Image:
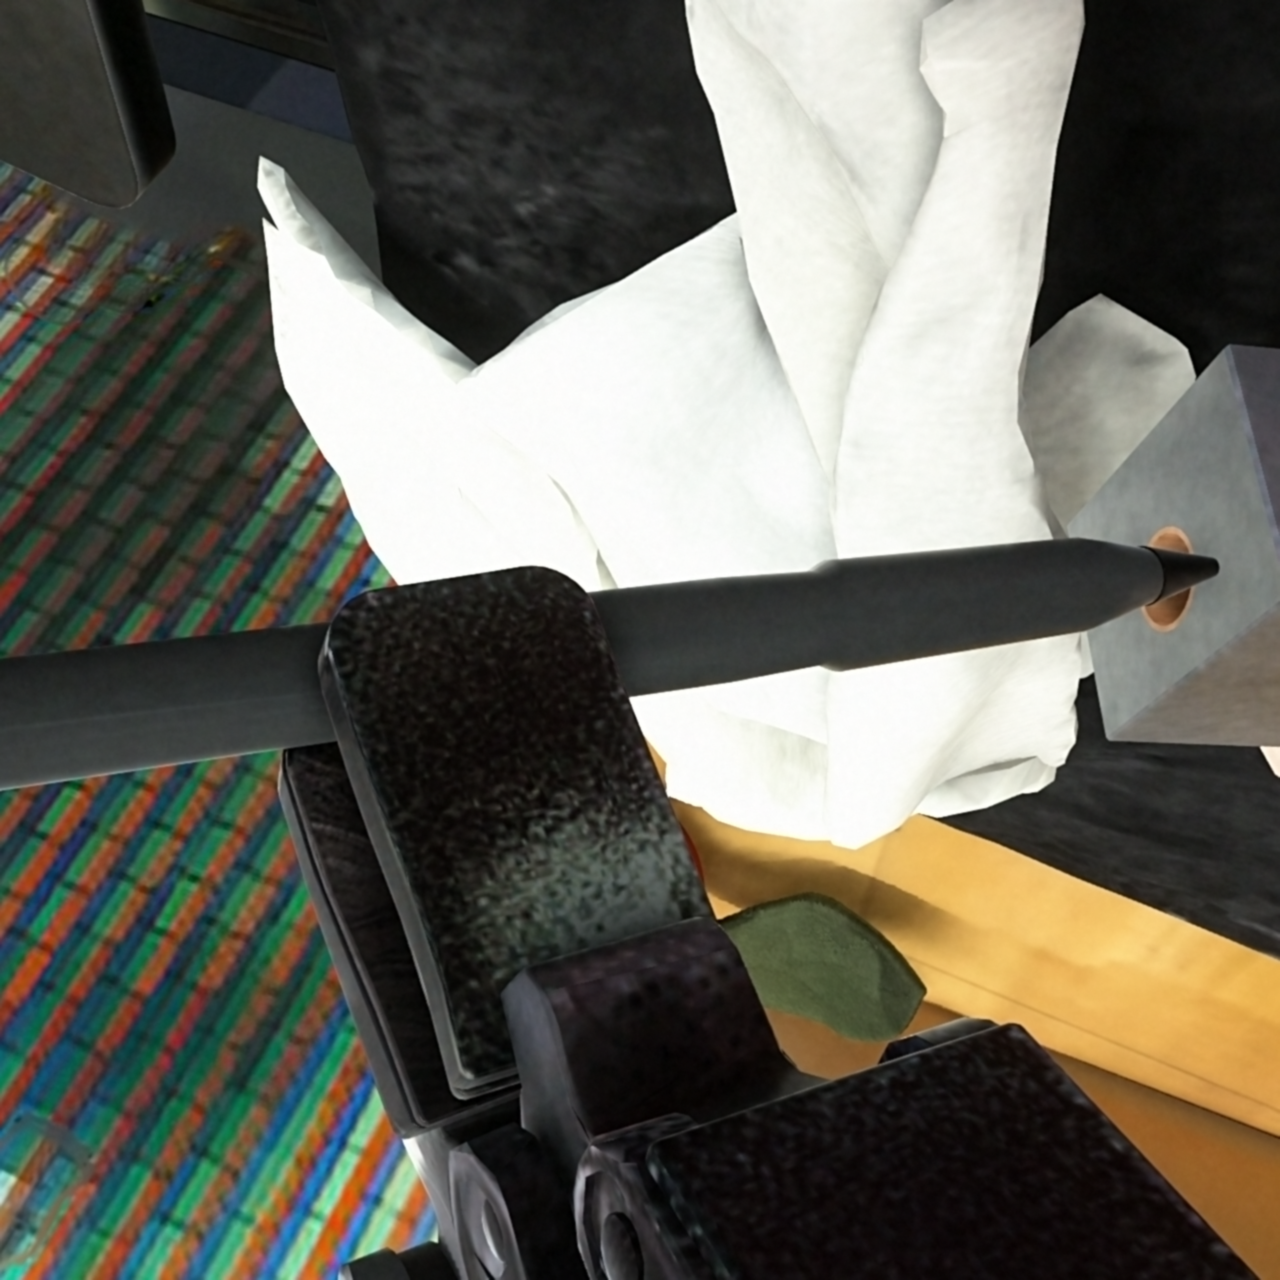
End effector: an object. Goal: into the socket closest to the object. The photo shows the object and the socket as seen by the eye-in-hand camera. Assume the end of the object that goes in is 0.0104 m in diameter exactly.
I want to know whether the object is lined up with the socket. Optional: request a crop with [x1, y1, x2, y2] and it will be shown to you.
[700, 230, 1280, 810]
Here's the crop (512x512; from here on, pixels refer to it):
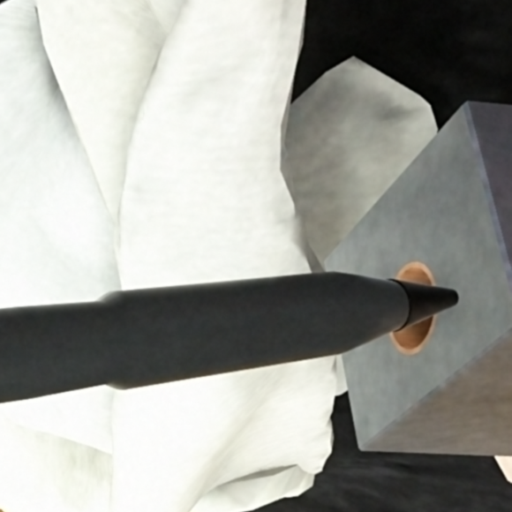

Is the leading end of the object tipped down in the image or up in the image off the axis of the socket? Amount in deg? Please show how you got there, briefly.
Leading end at (452, 297)
50 mm back along its center line: (109, 341)
If it were straight, that would be at (66, 273)
The difference has a component of 63.8 px down in the image
At about 8.8 px/mm, that's 63.8 / 8.8 = 7.2 mm
Its back end leans asin(7.2 / 50) = 8° that way, so its leading end points up in the image
Answer: up, 8°

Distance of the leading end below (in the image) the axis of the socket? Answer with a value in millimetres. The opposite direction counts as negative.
-1.8

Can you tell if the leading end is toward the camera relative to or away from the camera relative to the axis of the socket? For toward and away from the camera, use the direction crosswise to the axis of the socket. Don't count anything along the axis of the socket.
toward

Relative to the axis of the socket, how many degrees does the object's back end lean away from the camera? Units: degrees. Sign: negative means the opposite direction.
-14

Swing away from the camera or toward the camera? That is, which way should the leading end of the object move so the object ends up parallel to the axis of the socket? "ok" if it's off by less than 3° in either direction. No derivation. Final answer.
toward
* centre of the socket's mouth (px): (411, 308)
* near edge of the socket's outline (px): (434, 309)
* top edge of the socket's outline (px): (415, 266)
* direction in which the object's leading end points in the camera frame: [0.91, -0.12, 0.40]

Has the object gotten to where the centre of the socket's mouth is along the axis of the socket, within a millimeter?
no
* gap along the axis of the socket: 8.2 mm
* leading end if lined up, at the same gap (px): (358, 305)
